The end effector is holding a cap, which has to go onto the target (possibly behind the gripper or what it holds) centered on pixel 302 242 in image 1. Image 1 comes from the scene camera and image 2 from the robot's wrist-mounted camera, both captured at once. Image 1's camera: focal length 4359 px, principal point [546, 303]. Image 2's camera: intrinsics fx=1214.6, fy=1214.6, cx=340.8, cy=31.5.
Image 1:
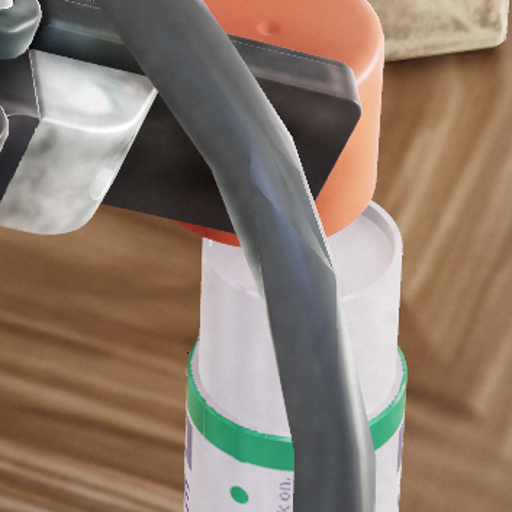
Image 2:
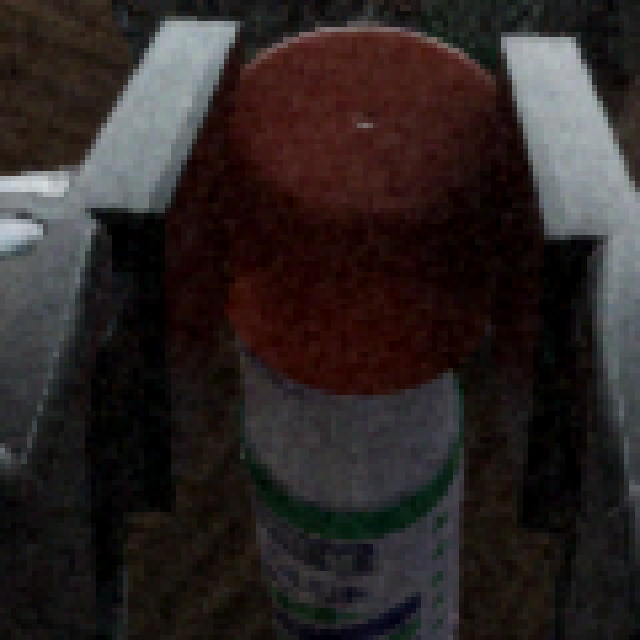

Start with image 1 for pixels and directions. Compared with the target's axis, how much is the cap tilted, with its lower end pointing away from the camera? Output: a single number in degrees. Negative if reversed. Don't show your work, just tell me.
3
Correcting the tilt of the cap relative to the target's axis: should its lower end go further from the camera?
No
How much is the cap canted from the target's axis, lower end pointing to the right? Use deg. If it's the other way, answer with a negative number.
-1
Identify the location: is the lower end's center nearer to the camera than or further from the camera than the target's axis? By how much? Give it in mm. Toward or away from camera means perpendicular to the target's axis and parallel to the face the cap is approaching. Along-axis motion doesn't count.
3 mm nearer
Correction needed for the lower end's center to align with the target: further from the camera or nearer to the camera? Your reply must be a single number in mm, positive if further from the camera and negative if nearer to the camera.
3
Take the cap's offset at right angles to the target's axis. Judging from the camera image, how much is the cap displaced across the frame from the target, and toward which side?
5 mm toward the left
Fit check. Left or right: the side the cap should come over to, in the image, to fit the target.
Right
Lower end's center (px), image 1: [261, 174]
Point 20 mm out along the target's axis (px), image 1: [308, 104]
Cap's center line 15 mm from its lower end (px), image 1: [266, 72]
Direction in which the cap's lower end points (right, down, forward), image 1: [-0.08, 0.73, 0.67]
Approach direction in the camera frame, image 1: [-0.07, 0.77, 0.63]
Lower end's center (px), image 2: [359, 277]
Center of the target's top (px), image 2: [344, 308]
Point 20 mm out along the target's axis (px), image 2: [335, 178]
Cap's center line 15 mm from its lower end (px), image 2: [364, 169]
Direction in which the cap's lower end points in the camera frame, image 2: [-0.02, 0.76, 0.65]
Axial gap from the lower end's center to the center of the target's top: 12 mm
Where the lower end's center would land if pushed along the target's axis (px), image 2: [363, 352]
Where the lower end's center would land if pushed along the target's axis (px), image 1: [258, 257]
